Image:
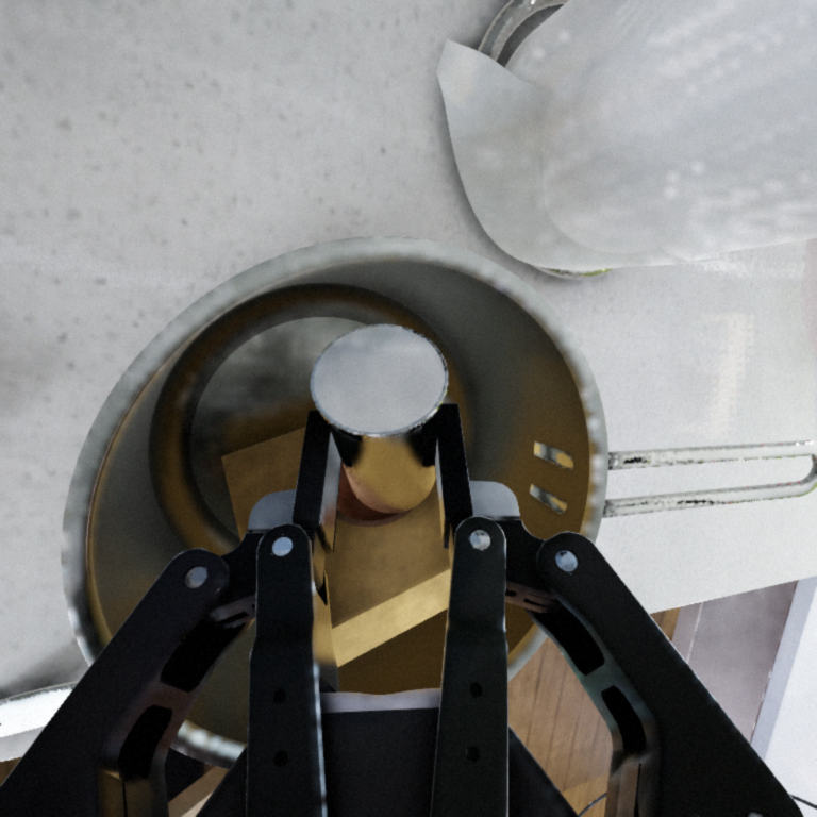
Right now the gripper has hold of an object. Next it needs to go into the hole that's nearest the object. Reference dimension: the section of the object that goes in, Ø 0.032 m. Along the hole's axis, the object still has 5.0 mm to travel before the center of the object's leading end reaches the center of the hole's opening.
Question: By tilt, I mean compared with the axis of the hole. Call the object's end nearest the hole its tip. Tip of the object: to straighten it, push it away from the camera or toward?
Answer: Toward

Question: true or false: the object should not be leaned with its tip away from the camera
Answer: true
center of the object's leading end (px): (392, 471)
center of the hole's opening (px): (374, 483)
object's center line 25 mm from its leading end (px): (388, 440)
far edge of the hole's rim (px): (370, 452)
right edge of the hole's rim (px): (417, 477)
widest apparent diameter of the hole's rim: 89 px
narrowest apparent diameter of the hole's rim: 68 px
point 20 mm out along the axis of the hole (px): (368, 446)
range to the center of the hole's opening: 16.7 cm
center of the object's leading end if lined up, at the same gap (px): (372, 474)
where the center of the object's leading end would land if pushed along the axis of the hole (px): (393, 480)
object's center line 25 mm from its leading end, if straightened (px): (386, 421)
